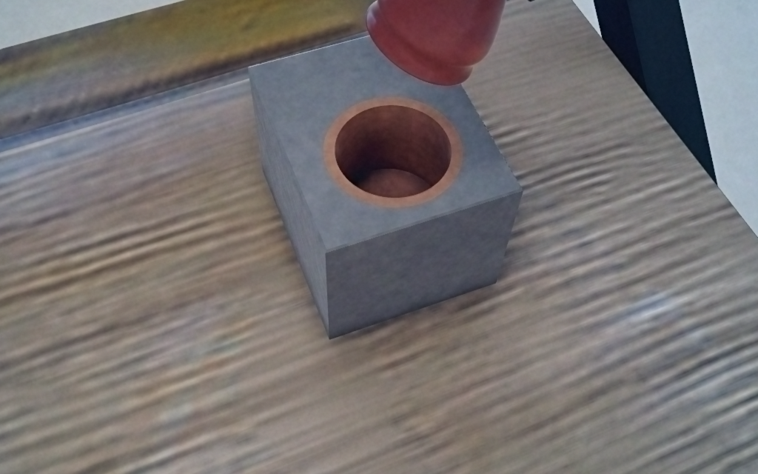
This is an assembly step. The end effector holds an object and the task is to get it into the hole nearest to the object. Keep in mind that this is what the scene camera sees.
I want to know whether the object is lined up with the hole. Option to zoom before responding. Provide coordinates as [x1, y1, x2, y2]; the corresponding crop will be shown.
[240, 0, 600, 360]
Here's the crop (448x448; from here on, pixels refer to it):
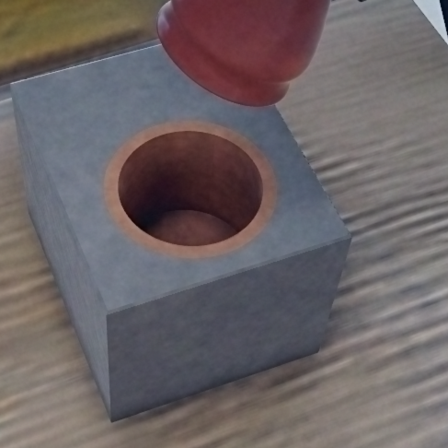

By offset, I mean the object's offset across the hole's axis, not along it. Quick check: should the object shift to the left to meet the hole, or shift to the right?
It should shift to the left.

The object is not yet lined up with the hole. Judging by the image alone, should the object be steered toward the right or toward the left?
Toward the left

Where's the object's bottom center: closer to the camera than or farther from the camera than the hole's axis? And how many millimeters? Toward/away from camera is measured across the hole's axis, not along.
0.5 mm closer

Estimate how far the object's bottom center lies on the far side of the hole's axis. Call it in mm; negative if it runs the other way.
-0.5

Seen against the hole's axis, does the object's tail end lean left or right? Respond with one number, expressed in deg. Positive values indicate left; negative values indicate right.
-24

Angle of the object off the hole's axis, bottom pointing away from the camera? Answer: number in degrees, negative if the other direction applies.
-10

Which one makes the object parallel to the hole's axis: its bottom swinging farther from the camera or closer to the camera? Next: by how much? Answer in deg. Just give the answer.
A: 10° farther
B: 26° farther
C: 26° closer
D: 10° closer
A

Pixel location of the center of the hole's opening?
x=190, y=186

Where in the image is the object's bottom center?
x=221, y=55

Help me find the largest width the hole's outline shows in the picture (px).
145

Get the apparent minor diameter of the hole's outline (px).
115

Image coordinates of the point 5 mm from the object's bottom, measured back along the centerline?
x=236, y=32

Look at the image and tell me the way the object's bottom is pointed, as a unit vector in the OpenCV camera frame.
[-0.45, 0.58, 0.68]

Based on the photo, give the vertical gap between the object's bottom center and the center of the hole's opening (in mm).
35.8

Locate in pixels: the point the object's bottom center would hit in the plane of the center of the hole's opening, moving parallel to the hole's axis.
x=209, y=189

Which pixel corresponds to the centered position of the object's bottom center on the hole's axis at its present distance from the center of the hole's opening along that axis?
x=199, y=51
